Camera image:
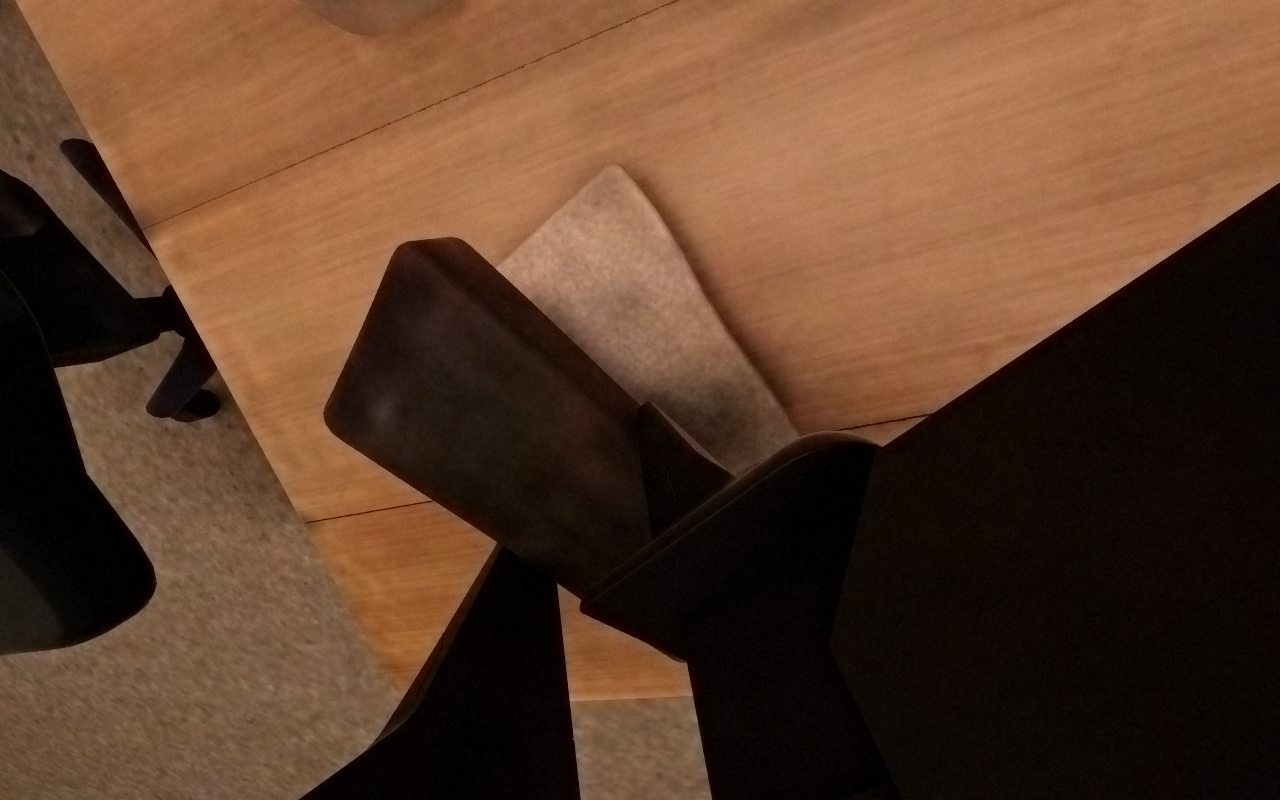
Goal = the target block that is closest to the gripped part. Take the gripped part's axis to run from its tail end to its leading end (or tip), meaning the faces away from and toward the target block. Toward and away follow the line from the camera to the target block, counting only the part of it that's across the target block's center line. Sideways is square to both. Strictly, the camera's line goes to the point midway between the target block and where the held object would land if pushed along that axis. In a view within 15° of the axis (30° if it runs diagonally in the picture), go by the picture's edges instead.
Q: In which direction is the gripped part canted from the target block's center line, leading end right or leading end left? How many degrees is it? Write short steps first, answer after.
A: Leading end at [591, 457]
20 mm back along its center line: [583, 499]
If it were straight, that would be at [571, 491]
The difference has a component of 14.6 px right
At about 3.78 px/mm, that's 14.6 / 3.78 = 3.9 mm
Its tail end leans asin(3.9 / 20) = 11° that way, so its leading end points left
Final answer: 11° left
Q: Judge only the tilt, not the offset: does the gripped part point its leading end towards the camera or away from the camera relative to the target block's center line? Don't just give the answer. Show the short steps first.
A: Leading end at [591, 457]
20 mm back along its center line: [583, 499]
If it were straight, that would be at [571, 491]
The difference has a component of 2.3 px away from the camera
At about 3.2 px/mm, that's 2.3 / 3.2 = 0.7 mm
Its tail end leans asin(0.7 / 20) = 2° that way, so its leading end points towards the camera
Final answer: towards
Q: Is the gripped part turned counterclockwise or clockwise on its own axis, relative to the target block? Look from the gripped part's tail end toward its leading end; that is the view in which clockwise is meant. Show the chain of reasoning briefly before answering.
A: Across its leading end, its midline runs from [403, 306] to [725, 565]
Matched to the target block, that would run from [426, 281] to [703, 578]
So it's rolled about 8° counterclockwise
Final answer: counterclockwise
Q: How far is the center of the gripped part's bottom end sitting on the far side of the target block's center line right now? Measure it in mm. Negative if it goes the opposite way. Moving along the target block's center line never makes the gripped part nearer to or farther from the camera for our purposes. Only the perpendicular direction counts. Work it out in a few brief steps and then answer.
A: Leading end at [591, 457], target block at [634, 366]
Gap along the axis ≈ 31.7 mm
Pushed straight on, it lands at [612, 420]
Its miss has a component of 57.8 px away from the camera
Scale that way ≈ 2.51 px/mm
Offset = 57.8 / 2.51 = 23.0 mm
Final answer: +23.0
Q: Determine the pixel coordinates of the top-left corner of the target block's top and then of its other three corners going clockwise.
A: [464, 290], [618, 155], [804, 442], [646, 525]
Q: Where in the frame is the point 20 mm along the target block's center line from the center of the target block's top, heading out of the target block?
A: [624, 381]
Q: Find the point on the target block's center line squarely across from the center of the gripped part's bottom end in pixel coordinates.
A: [617, 391]
